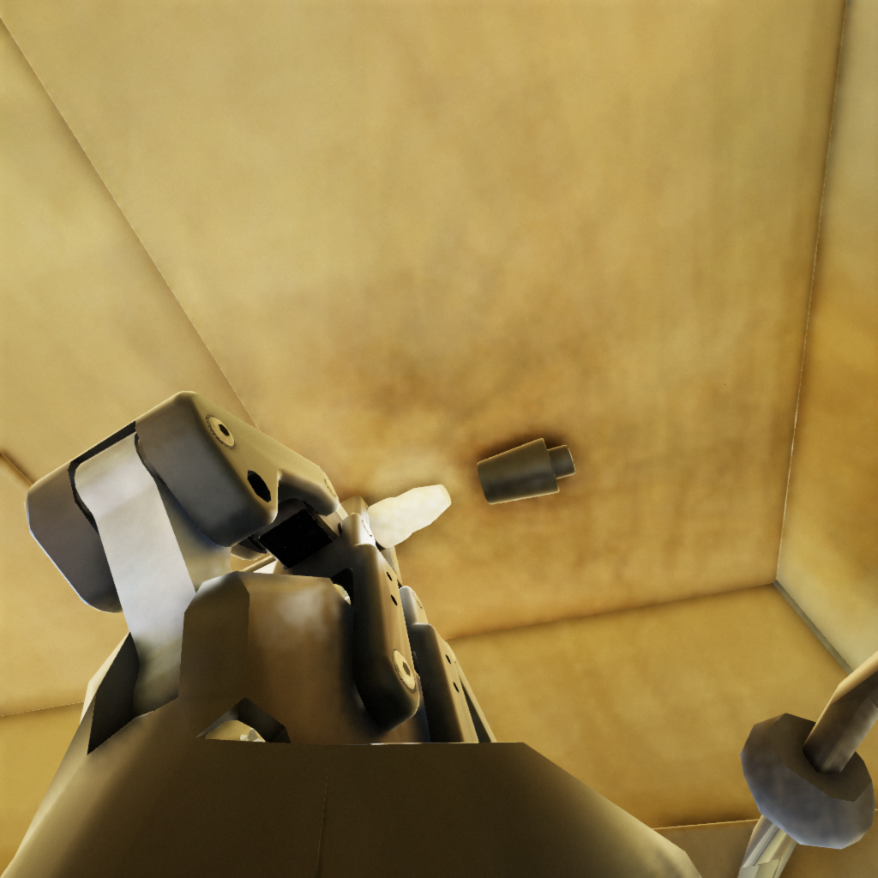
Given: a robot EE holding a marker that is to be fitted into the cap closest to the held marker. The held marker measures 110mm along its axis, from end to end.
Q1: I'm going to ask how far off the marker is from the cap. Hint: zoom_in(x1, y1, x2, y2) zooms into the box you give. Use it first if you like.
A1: zoom_in(330, 370, 530, 570)
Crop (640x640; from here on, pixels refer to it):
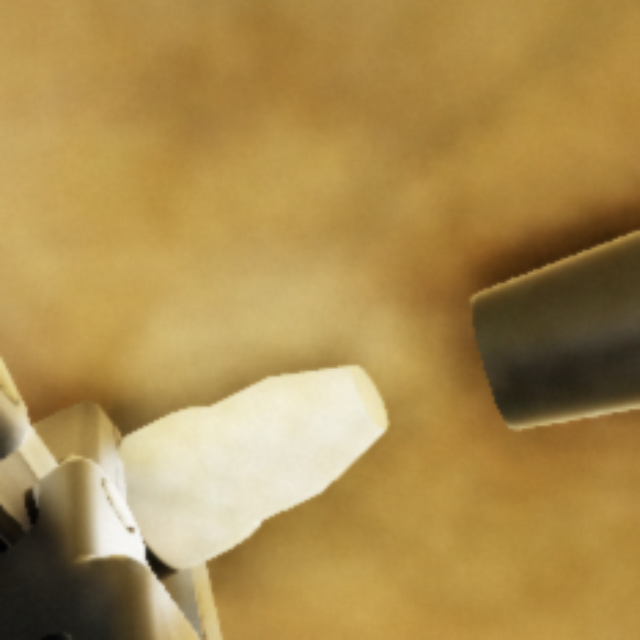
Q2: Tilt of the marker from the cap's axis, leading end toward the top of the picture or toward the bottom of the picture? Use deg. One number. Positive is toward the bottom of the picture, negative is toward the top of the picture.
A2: -10.0
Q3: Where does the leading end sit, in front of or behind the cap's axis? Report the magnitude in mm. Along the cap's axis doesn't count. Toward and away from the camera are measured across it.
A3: Unclear from this view: probably between 5.0 mm in front and 5.0 mm behind. A closer look or another angle would help.
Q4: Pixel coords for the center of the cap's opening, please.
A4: (494, 361)
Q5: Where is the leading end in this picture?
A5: (370, 397)
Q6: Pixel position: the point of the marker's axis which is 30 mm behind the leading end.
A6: (150, 505)
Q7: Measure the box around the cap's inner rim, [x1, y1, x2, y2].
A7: [473, 297, 515, 426]
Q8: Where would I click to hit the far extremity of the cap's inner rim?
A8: (502, 359)
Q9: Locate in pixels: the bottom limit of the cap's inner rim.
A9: (513, 427)
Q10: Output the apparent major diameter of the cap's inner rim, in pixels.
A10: 135 px
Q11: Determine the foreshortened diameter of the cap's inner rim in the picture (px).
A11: 17 px
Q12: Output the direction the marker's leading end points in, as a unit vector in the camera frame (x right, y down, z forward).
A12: [0.86, -0.46, -0.22]
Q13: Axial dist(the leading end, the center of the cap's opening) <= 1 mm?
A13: No
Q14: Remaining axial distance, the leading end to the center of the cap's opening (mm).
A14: 15.0 mm
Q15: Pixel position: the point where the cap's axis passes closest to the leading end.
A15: (365, 397)
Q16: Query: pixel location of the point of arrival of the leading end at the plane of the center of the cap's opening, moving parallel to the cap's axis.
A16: (497, 361)
